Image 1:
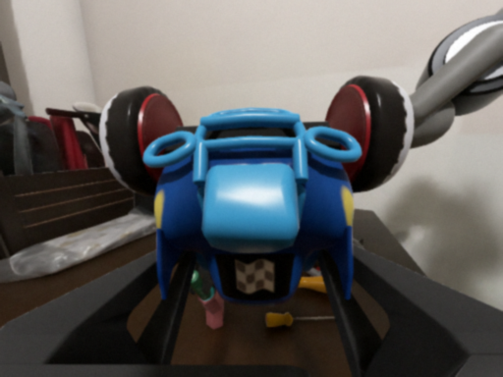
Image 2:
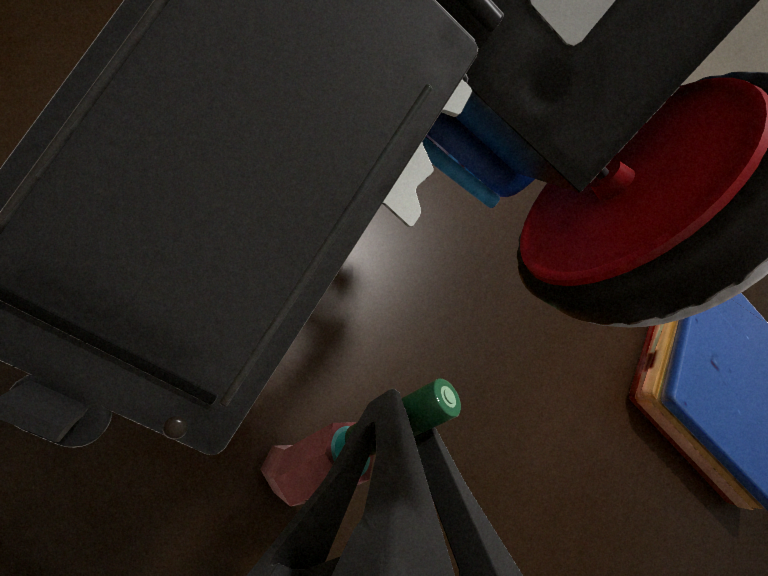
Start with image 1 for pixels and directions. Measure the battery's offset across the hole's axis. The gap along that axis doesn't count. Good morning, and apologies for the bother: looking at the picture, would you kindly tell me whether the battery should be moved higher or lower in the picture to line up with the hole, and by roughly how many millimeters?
Higher, by 3.3 mm
